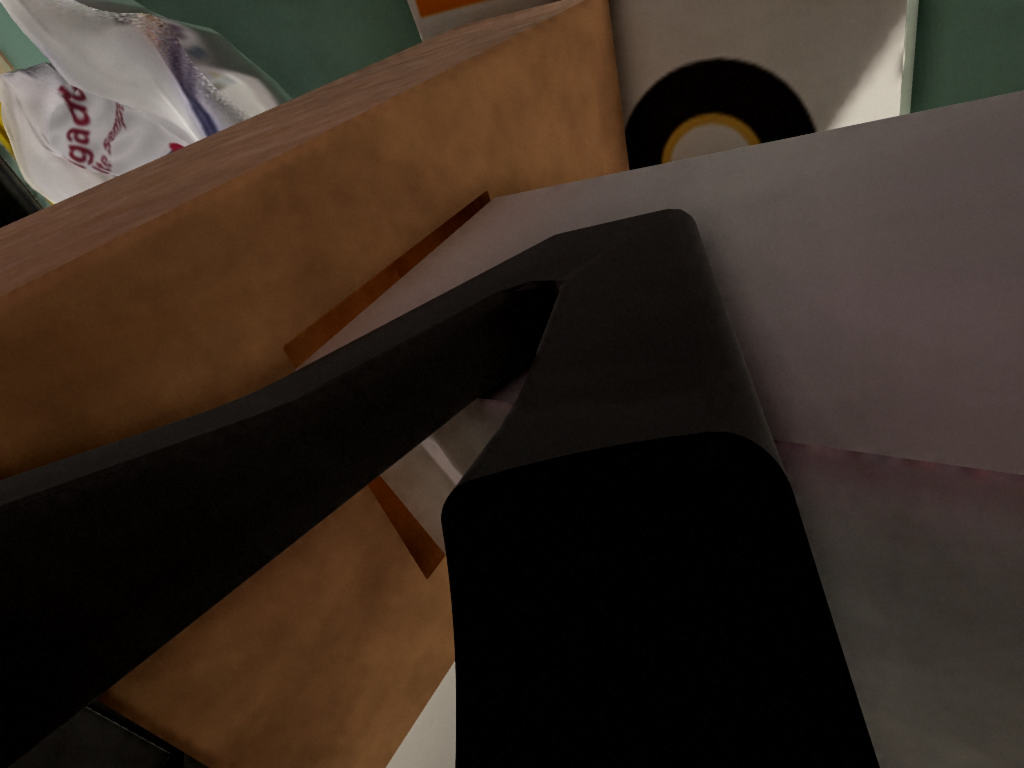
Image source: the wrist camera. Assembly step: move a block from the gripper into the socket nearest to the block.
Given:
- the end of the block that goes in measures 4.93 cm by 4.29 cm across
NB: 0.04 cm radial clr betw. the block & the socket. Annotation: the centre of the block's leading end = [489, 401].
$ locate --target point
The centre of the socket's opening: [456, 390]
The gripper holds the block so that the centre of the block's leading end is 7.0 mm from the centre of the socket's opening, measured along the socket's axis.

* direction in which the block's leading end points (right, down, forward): [-0.71, -0.05, 0.70]
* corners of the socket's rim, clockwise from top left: [281, 347], [487, 189], [551, 413], [427, 580]
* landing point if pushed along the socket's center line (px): [456, 393]

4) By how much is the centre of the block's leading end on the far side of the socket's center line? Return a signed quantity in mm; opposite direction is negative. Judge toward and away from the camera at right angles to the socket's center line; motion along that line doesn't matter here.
0.2

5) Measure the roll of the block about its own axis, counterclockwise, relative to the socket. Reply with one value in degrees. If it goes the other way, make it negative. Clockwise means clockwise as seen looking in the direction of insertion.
3

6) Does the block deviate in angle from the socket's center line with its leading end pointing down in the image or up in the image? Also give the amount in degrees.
down, 5 degrees
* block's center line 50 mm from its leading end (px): [839, 436]
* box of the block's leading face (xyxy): [292, 196, 604, 600]

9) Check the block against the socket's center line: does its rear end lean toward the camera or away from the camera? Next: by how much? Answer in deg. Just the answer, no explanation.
toward, 11 degrees

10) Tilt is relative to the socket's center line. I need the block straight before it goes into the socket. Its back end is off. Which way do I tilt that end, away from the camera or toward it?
Away from the camera.
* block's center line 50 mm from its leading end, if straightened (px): [846, 488]
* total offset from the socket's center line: 0.5 mm
